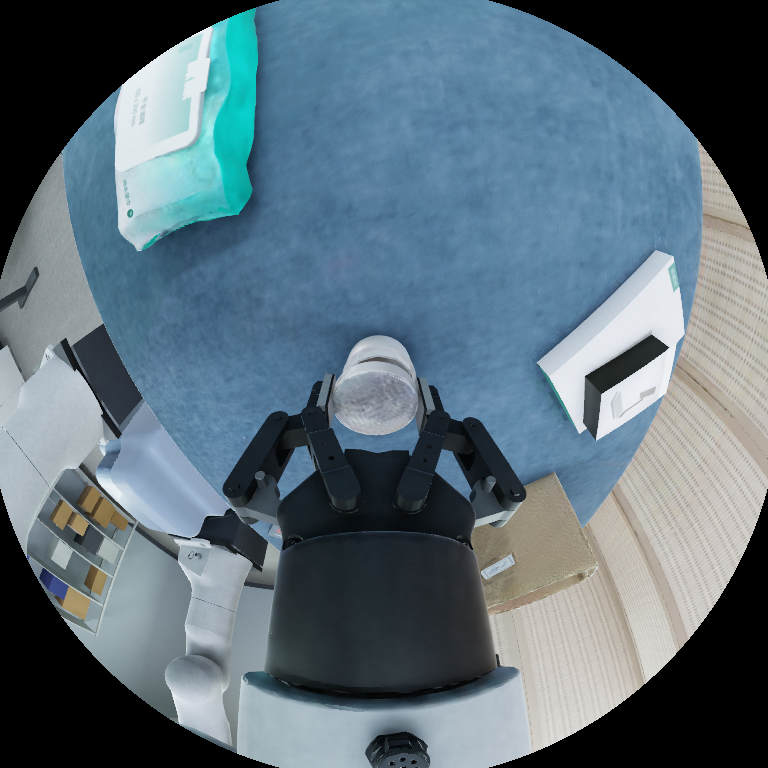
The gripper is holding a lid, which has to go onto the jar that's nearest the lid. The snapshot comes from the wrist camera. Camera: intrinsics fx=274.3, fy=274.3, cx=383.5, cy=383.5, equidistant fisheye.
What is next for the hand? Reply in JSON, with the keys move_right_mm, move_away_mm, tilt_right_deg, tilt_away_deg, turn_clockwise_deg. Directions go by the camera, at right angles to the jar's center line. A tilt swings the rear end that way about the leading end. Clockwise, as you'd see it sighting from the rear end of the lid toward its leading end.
{"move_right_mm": 2.7, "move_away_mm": 0.4, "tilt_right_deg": 0, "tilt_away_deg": -4, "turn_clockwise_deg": 0}

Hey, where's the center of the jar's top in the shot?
(379, 385)

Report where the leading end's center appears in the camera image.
(375, 395)

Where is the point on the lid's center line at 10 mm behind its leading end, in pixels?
(375, 405)

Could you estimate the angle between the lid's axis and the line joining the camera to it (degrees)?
41°

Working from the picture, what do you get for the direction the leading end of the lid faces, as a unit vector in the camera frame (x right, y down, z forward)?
[-0.02, -0.62, 0.78]

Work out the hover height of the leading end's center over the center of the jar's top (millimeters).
11.9 mm

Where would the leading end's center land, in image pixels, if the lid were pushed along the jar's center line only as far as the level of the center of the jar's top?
(375, 385)
